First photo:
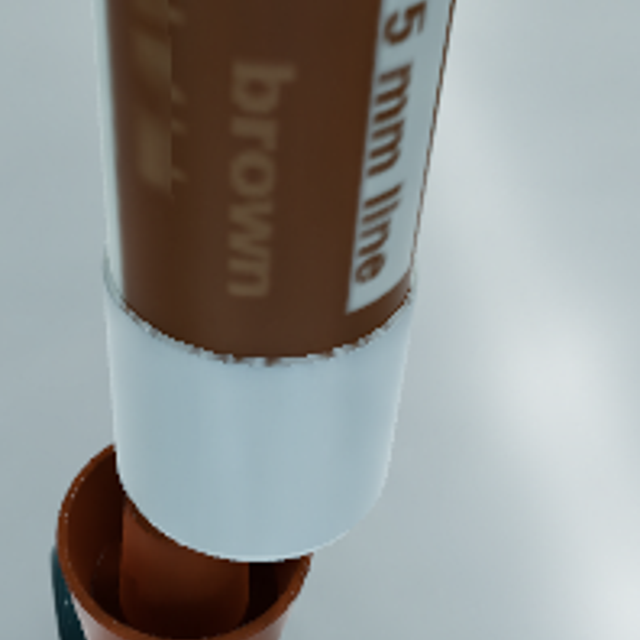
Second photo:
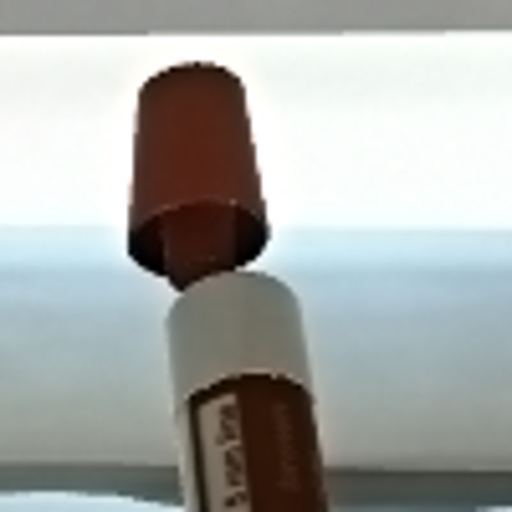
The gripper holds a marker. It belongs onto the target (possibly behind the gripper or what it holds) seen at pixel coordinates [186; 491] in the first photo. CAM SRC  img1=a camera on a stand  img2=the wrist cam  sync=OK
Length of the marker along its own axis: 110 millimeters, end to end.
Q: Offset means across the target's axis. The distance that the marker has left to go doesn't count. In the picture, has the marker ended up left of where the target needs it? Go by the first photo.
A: No
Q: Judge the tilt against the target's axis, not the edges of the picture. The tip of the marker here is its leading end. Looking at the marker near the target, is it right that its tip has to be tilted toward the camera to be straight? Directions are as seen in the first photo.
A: No
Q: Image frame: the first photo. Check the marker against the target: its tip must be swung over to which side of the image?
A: Left
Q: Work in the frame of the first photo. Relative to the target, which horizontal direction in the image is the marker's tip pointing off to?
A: Right
